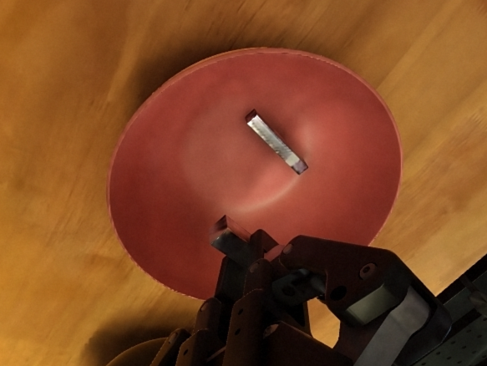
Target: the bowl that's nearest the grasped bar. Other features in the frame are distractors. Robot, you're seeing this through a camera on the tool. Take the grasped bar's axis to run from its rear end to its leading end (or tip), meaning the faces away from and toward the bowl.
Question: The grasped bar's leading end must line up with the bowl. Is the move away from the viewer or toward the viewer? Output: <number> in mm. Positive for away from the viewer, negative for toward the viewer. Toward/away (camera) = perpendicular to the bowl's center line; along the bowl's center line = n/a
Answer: -14.5

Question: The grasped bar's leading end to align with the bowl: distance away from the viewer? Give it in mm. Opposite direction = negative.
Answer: -14.5

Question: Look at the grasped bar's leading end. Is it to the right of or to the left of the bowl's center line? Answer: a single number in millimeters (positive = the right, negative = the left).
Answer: -11.6

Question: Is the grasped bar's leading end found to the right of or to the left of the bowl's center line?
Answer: left

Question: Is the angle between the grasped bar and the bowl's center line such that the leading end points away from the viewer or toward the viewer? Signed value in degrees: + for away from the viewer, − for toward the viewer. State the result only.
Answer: 0.4

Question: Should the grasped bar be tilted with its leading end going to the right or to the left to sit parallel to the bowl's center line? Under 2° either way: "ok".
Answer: ok
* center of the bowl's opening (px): [261, 204]
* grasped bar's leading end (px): [253, 249]
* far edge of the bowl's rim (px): [287, 296]
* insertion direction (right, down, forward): [-0.15, -0.53, 0.84]
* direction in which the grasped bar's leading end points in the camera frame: [-0.13, -0.53, 0.84]

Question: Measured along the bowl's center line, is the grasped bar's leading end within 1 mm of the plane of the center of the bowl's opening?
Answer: no
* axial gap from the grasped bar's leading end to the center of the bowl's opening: 18.6 mm
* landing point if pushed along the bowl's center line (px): [248, 228]
